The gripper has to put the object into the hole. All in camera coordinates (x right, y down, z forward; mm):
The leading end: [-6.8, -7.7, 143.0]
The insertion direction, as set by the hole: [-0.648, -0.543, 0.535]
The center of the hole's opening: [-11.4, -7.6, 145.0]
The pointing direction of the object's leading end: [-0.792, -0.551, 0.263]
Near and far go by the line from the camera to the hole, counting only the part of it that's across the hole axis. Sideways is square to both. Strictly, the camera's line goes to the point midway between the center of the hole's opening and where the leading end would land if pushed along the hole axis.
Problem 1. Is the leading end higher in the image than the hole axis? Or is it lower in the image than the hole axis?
higher

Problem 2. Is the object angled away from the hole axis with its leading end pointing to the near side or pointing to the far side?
near side

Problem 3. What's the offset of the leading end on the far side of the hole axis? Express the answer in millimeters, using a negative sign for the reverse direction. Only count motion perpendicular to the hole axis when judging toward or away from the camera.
0.2
